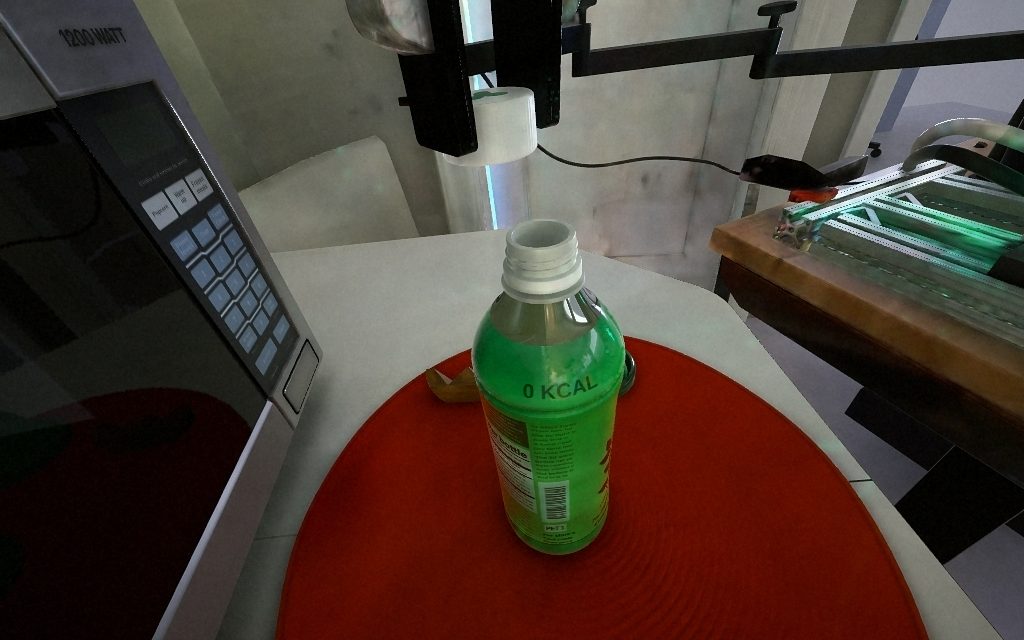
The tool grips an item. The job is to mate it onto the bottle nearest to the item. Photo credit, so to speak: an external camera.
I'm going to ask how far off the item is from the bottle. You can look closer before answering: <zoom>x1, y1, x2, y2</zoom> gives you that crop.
<zoom>350, 50, 610, 310</zoom>
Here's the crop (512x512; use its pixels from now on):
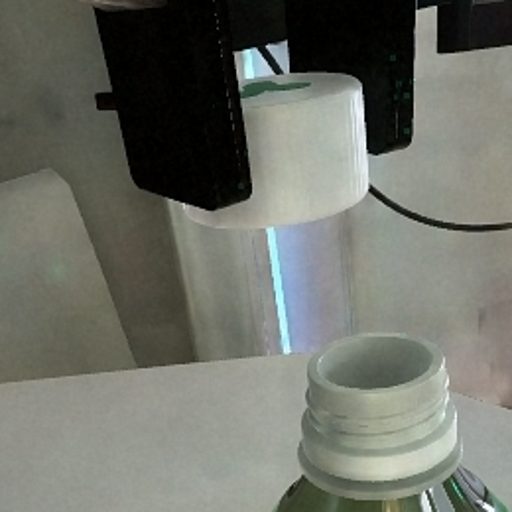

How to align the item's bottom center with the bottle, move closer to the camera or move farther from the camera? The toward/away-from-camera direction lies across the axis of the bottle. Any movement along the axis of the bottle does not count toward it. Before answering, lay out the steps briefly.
Bottom at (276, 201), bottle at (374, 360)
Gap along the axis ≈ 28.7 mm
Pushed straight on, it lands at (297, 361)
Its miss has a component of 7.2 px farther from the camera
Scale that way ≈ 2.41 px/mm
Offset = 7.2 / 2.41 = 3.0 mm
So: closer

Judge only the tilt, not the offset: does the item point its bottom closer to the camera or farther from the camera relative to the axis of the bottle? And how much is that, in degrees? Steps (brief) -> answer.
Bottom at (276, 201)
10 mm back along its center line: (268, 134)
If it were straight, that would be at (268, 134)
The difference has a component of 0.1 px farther from the camera
At about 1.39 px/mm, that's 0.1 / 1.39 = 0.1 mm
Its back end leans asin(0.1 / 10) = 1° that way, so its bottom points closer to the camera
So: closer, 1°

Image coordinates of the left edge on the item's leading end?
(185, 211)

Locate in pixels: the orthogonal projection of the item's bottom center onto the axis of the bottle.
(364, 196)
